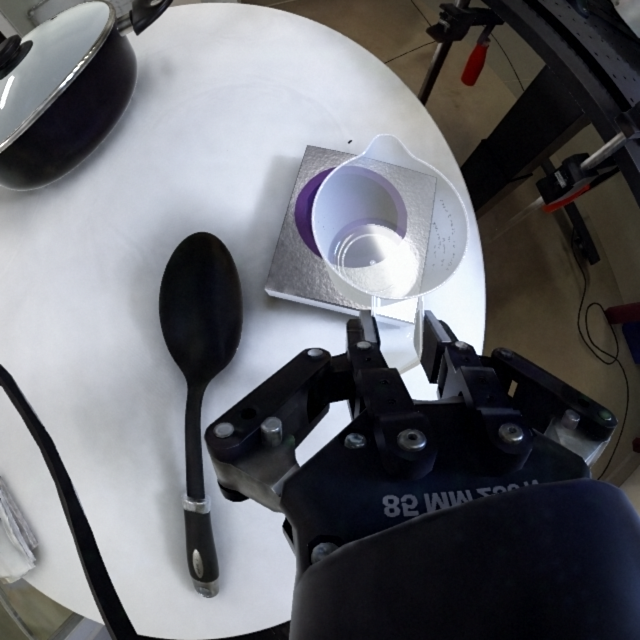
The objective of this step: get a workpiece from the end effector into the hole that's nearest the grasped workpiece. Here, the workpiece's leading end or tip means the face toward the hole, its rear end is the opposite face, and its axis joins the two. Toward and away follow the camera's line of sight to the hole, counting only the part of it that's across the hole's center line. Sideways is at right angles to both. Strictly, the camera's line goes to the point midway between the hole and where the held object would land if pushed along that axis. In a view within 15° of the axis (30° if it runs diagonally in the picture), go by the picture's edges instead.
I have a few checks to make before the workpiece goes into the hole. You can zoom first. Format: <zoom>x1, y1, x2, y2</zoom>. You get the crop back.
<zoom>250, 120, 570, 440</zoom>
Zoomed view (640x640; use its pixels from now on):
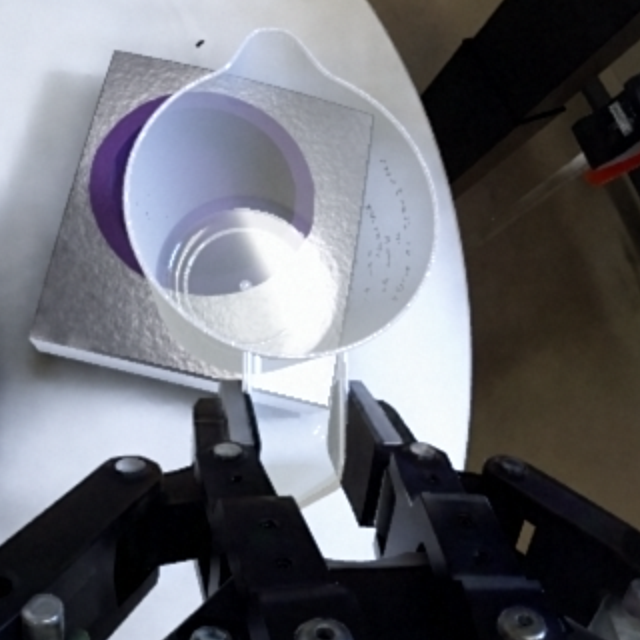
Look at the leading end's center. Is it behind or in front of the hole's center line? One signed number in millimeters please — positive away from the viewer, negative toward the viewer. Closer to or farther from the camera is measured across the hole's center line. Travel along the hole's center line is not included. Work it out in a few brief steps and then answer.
Leading end at (245, 286), hole at (204, 187)
Gap along the axis ≈ 4.2 mm
Pushed straight in, it lands at (243, 289)
Its miss has a component of 78.8 px toward the viewer
Scale that way ≈ 2.39 px/mm
Offset = 78.8 / 2.39 = 33.0 mm
Answer: -33.0
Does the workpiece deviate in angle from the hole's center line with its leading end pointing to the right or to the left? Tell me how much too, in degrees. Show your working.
Leading end at (245, 286)
50 mm back along its center line: (266, 242)
If it were straight, that would be at (274, 243)
The difference has a component of 7.6 px to the left
At about 3.33 px/mm, that's 7.6 / 3.33 = 2.3 mm
Its rear end leans asin(2.3 / 50) = 3° that way, so its leading end points to the right
Answer: 3 degrees right
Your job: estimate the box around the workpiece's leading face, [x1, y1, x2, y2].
[162, 210, 325, 368]
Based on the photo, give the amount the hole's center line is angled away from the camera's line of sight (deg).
25
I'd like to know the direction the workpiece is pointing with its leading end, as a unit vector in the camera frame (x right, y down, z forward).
[0.03, 0.10, 0.99]
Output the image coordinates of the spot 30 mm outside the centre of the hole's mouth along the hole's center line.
(213, 153)
